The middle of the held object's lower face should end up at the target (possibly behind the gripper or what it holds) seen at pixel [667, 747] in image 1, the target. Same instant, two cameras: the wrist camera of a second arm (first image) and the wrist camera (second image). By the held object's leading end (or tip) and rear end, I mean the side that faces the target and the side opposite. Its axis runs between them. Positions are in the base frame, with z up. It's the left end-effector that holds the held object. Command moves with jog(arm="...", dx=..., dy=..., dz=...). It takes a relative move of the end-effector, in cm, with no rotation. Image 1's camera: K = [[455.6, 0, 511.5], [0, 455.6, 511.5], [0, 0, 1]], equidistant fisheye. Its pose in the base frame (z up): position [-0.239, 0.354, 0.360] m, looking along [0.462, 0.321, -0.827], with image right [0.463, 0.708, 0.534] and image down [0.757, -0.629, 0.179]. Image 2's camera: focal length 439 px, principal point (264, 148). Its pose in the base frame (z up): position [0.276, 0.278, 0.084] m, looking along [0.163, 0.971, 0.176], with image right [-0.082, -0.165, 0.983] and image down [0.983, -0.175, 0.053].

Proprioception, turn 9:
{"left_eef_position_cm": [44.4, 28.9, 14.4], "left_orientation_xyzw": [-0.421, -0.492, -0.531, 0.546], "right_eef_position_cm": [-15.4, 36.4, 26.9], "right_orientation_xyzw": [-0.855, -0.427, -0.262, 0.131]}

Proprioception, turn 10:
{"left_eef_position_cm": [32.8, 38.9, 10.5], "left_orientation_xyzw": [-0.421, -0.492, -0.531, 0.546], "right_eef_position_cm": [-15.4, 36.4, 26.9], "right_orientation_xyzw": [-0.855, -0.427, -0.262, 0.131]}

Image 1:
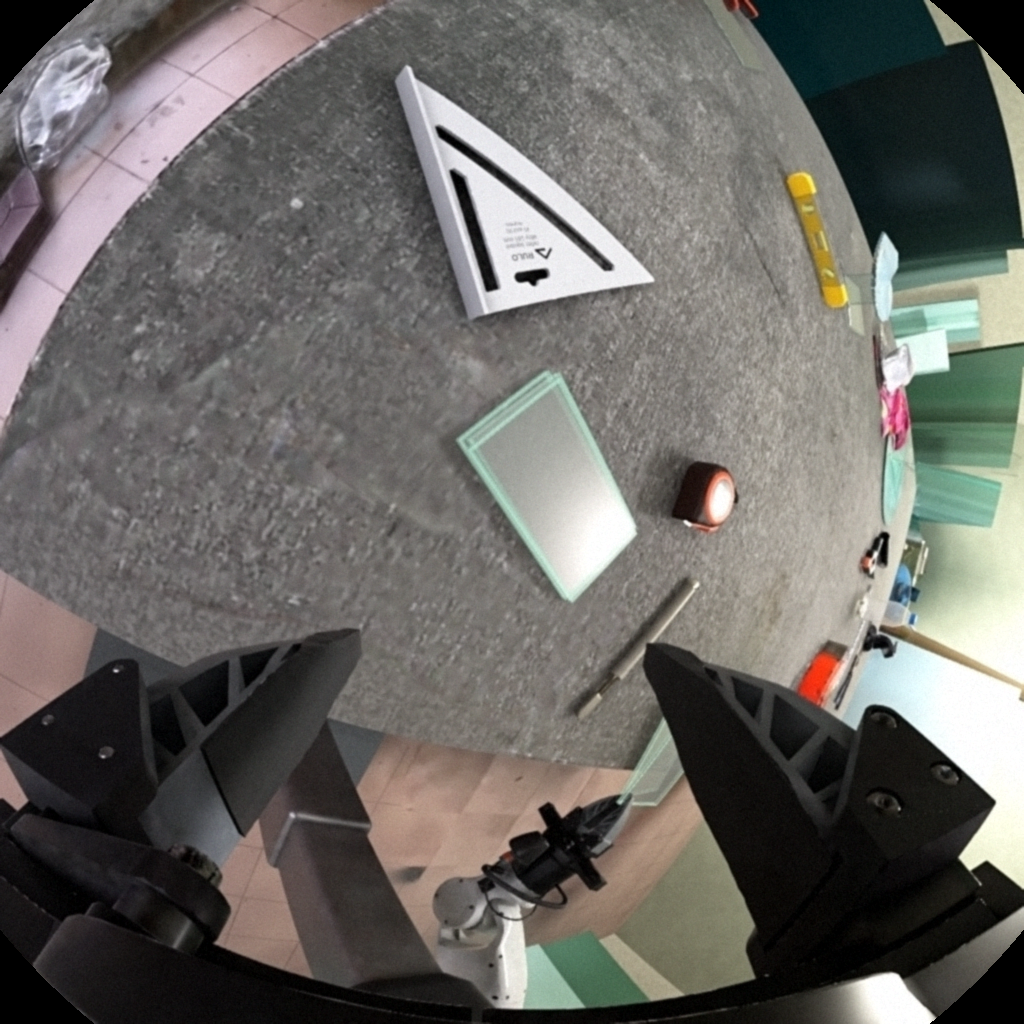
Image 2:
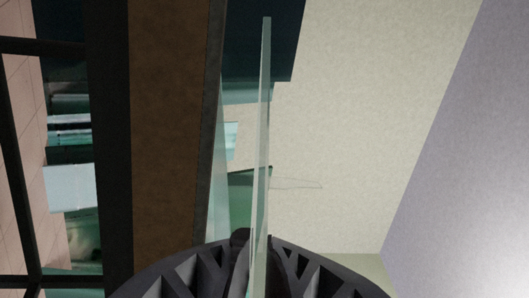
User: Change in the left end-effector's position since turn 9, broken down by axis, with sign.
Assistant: [-11.6, 10.0, -3.9]
